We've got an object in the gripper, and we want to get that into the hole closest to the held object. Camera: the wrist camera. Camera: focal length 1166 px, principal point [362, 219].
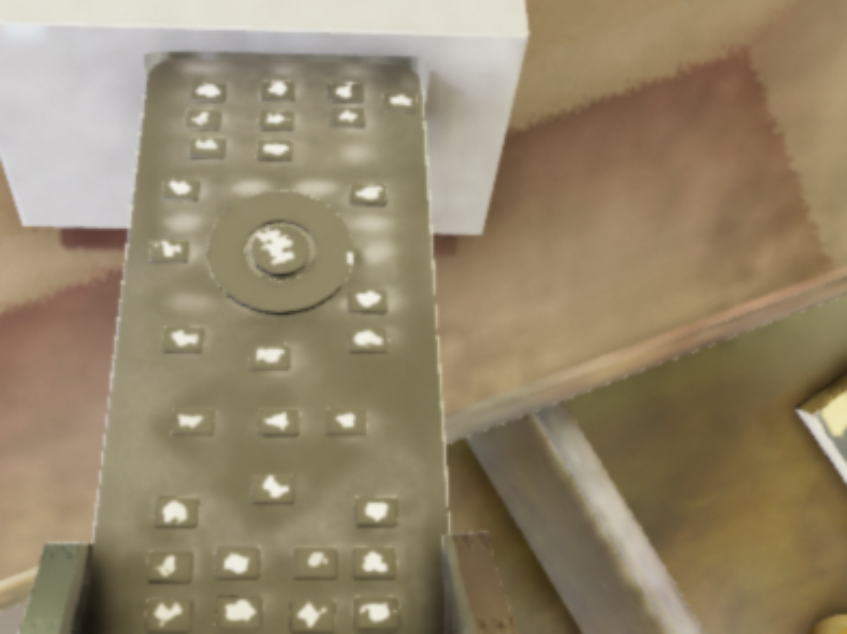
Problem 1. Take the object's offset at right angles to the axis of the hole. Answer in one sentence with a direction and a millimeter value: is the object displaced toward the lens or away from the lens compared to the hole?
It is displaced 1.9 mm toward the lens.
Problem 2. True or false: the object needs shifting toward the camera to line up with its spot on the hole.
False
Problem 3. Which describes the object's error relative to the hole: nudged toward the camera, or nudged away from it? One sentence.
It's nudged toward the camera.
